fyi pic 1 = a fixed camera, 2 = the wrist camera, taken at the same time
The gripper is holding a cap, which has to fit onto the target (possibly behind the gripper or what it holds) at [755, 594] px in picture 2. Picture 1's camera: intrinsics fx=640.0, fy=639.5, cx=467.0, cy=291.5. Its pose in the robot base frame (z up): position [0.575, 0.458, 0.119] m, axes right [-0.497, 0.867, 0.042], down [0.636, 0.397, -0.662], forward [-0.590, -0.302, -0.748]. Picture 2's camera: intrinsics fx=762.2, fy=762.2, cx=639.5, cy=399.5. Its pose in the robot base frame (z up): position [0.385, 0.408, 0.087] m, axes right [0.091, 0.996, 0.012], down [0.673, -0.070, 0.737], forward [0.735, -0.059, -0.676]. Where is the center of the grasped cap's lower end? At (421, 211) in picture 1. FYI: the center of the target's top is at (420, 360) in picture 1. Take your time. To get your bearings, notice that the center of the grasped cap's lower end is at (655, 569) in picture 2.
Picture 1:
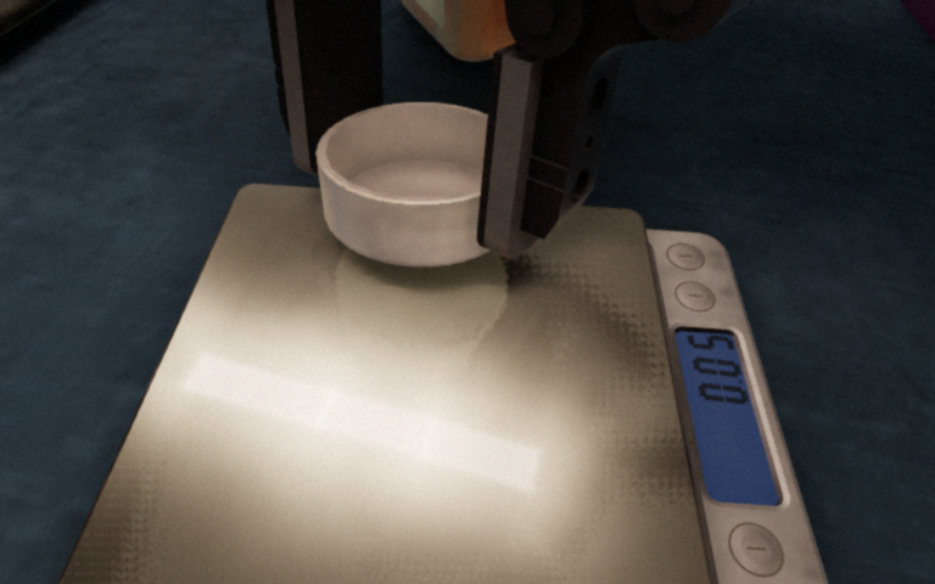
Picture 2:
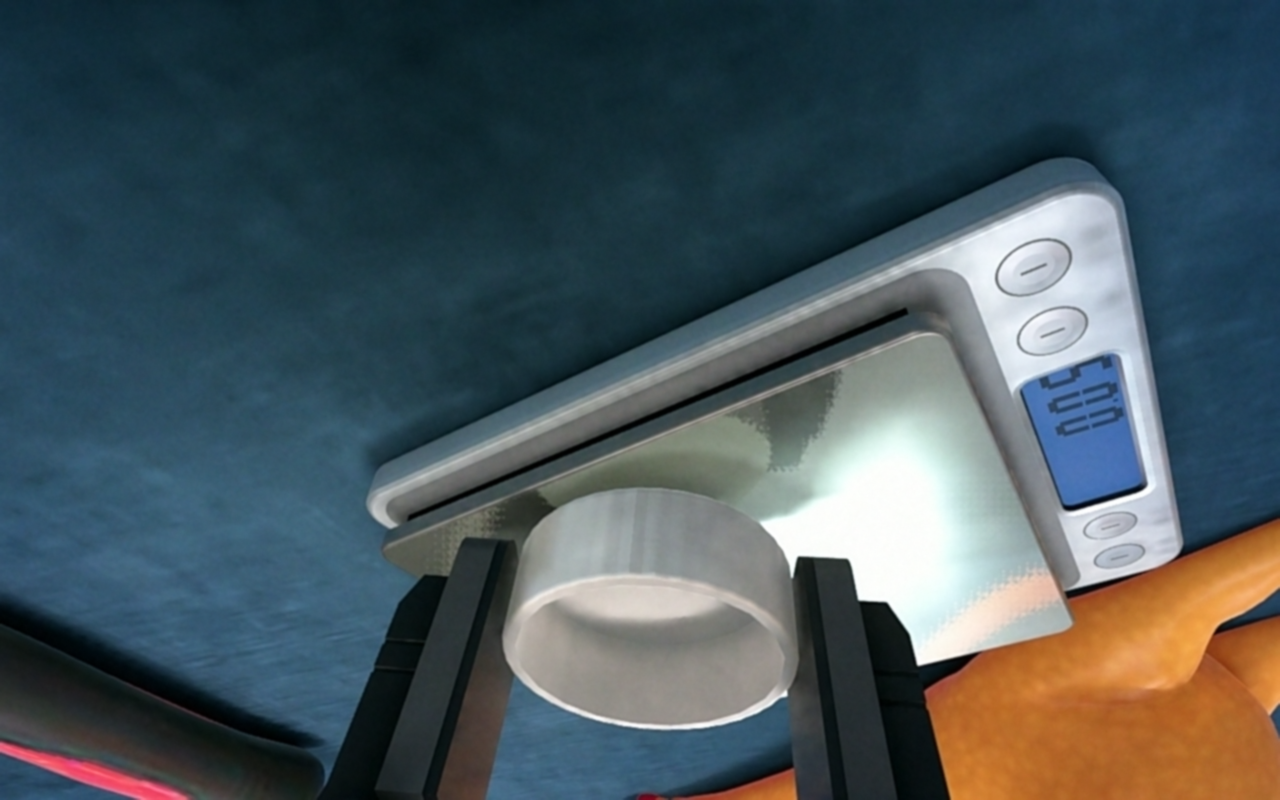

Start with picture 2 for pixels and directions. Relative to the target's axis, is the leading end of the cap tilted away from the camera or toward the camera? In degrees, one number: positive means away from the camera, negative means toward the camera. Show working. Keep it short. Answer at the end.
Leading end at (655, 569)
10 mm back along its center line: (651, 627)
If it were straight, that would be at (656, 631)
The difference has a component of 3.3 px toward the camera
At about 3.2 px/mm, that's 3.3 / 3.2 = 1.0 mm
Its rear end leans asin(1.0 / 10) = 6° that way, so its leading end points away from the camera
Final answer: +6
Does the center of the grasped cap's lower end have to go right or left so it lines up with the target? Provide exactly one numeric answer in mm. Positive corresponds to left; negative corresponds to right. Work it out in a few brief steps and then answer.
Leading end at (655, 569), target at (755, 594)
Gap along the axis ≈ 9.4 mm
Pushed straight on, it lands at (653, 517)
Its miss has a component of 94.5 px left
Scale that way ≈ 5.76 px/mm
Offset = 94.5 / 5.76 = 16.4 mm
Final answer: -16.4
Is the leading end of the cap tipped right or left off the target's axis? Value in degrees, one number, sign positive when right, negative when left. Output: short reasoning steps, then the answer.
Leading end at (655, 569)
10 mm back along its center line: (651, 627)
If it were straight, that would be at (656, 631)
The difference has a component of 5.2 px left
At about 6.93 px/mm, that's 5.2 / 6.93 = 0.8 mm
Its rear end leans asin(0.8 / 10) = 5° that way, so its leading end points right
Final answer: +5
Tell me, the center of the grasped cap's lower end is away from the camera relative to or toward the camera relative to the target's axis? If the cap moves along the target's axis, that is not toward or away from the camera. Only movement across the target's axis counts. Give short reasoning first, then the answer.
Picture 2: leading end at (655, 569), target at (755, 594)
Picture 1: leading end at (421, 211), target at (420, 360)
Let g be the gap along the axis, d the offset away from picture 2's camera, and s the offset to the right in picture 2
s ≈ -16.4 mm
In picture 2 it looks -5.0 mm out along the axis: 0.88 g + 0.47 d + 0.03 s = -5.0
In picture 1 it looks 31.6 mm out along the axis: 0.58 g - 0.69 d - 0.44 s = 31.6
Solving: g = 9.5 mm, d = -27.4 mm
Final answer: toward
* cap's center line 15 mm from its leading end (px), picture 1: (420, 148)
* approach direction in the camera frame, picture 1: [-0.04, 0.66, 0.75]
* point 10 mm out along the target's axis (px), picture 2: (761, 645)
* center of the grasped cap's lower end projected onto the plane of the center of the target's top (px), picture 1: (422, 243)
